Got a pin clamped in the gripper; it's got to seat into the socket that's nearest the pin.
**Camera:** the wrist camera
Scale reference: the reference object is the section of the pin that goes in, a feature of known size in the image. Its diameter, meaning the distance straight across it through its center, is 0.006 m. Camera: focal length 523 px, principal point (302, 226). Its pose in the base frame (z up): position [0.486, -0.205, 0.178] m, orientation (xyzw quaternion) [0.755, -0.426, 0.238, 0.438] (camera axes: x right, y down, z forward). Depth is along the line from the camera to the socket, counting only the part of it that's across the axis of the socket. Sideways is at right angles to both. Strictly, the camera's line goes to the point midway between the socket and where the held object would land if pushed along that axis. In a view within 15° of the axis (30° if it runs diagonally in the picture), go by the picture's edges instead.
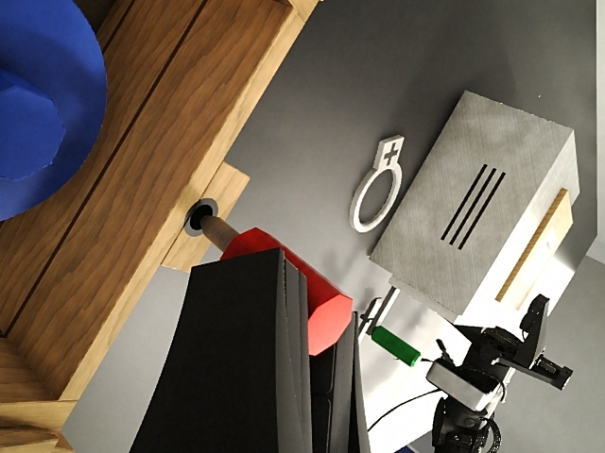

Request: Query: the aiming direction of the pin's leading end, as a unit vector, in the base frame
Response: [0.05, -0.14, -0.99]
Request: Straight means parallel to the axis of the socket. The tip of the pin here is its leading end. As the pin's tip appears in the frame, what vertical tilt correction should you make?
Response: Tip tilted down
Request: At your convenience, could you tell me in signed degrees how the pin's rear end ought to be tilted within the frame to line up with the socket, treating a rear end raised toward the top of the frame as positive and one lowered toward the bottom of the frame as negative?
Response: +4°
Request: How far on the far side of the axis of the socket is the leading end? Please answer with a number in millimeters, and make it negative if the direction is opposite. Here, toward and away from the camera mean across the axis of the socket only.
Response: +0.6
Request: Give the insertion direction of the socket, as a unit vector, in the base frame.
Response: [0.00, 0.00, -1.00]
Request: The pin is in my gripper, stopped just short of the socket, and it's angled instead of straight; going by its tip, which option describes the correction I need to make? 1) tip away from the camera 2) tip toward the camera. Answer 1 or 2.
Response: 2
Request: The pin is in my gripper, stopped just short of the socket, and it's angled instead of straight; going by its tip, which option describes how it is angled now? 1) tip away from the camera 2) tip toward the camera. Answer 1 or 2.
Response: 1
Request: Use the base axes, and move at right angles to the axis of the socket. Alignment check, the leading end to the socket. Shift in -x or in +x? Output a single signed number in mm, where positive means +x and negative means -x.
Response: +0.2
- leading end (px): (204, 220)
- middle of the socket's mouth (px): (201, 217)
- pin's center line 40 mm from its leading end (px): (307, 308)
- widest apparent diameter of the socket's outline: 29 px
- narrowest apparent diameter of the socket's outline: 18 px
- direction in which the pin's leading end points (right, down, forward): [-0.64, -0.46, 0.62]
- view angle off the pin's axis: 43 degrees
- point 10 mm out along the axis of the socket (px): (227, 235)
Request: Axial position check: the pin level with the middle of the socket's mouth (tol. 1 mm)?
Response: yes
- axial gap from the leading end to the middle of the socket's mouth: 0.9 mm
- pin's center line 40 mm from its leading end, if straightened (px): (325, 304)
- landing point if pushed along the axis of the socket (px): (202, 218)
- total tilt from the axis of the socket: 8 degrees
